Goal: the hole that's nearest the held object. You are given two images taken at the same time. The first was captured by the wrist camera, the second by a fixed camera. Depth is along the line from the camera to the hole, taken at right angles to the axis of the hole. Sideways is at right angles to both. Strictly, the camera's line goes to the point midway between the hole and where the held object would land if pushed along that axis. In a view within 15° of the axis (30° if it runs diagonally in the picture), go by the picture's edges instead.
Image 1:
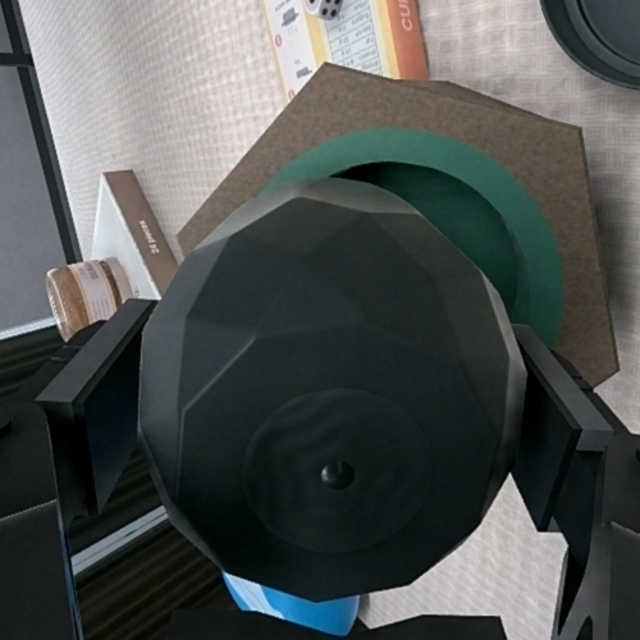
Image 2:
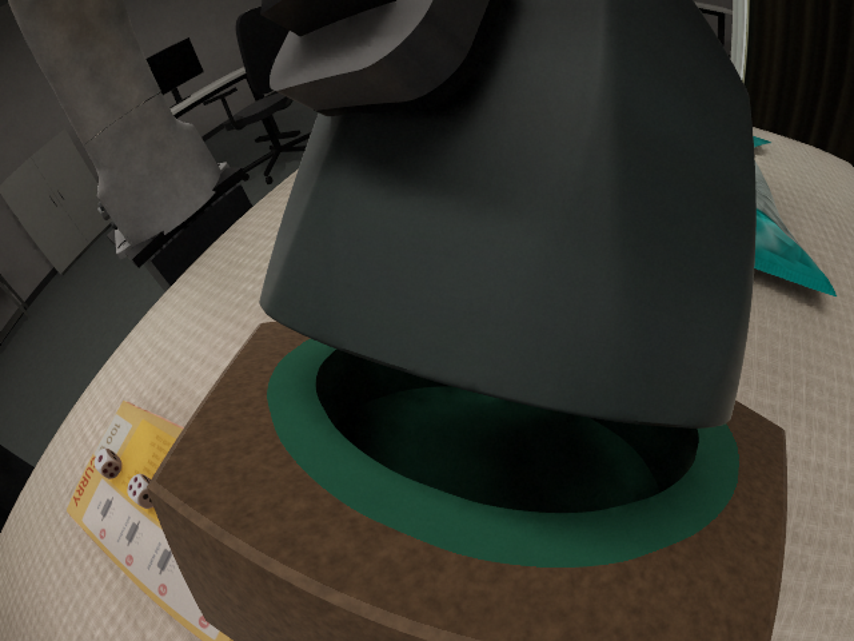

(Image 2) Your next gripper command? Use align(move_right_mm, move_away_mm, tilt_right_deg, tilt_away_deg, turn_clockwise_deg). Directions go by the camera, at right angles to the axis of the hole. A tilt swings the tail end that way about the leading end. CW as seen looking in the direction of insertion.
align(4.0, 14.8, -4, -13, 0)
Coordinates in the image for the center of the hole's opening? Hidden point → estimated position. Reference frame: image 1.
(387, 300)
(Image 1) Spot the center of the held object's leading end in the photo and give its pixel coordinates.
(328, 314)
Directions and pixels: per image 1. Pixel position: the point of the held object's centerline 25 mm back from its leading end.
(330, 352)
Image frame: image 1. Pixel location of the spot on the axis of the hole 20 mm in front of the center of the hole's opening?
(379, 326)
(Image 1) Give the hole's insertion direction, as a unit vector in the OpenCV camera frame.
[0.17, -0.26, 0.95]
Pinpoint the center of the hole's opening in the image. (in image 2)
(514, 380)
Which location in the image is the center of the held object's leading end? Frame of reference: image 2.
(497, 348)
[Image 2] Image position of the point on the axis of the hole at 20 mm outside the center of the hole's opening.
(530, 285)
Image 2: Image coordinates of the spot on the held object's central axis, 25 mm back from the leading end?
(529, 201)
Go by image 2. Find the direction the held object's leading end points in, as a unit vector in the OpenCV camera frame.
[-0.22, 0.97, 0.06]
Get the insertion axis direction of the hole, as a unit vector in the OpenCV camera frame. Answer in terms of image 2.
[-0.10, 0.96, 0.26]
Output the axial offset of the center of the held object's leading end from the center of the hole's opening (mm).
11
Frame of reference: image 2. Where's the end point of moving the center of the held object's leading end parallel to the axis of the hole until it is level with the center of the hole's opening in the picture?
(487, 408)
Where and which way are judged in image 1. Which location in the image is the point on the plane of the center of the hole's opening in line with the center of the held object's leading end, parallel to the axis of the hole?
(335, 302)
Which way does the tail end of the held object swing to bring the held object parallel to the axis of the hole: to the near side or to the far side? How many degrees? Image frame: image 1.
6 degrees to the far side
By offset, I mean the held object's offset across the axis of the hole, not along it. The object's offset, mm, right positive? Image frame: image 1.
-14 mm
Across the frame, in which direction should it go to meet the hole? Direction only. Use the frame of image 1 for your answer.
right
